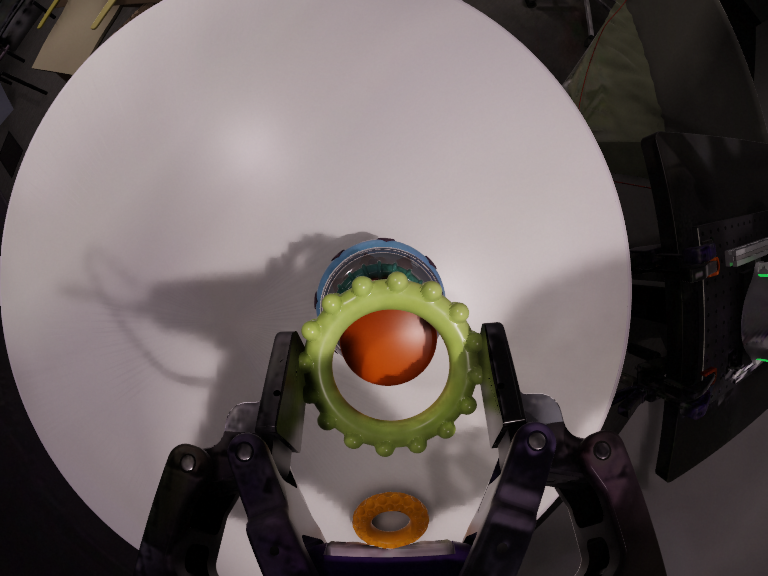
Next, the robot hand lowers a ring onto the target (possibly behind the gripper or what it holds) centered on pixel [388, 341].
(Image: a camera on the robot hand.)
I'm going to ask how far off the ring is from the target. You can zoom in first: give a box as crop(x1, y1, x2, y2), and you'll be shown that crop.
crop(240, 210, 480, 450)
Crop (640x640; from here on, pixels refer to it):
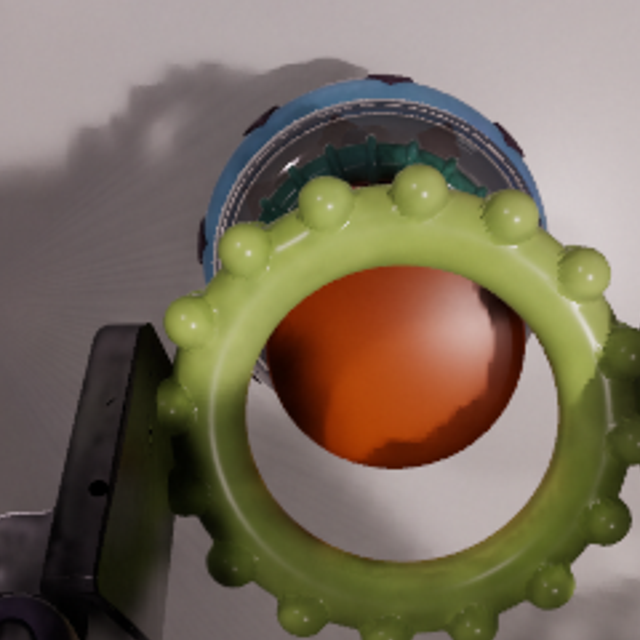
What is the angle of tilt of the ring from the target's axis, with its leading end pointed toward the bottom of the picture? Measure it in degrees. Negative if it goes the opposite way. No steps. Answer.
2
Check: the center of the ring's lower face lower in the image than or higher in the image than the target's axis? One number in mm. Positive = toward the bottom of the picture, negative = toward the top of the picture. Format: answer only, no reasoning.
5.8
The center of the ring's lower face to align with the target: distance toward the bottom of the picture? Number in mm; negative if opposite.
-5.8
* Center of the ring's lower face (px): (403, 407)
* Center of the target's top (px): (397, 350)
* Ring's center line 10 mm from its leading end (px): (402, 427)
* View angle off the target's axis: 13 degrees
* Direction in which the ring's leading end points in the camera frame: [0.03, -0.04, 1.00]
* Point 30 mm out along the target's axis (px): (409, 406)
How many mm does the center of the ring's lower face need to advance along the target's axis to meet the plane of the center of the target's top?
Can't tell exactly from nearly end-on: roughly 7 to 22 mm. A look from the side would help.
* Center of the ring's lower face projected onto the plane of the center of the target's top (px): (399, 387)
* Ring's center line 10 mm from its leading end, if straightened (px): (407, 429)
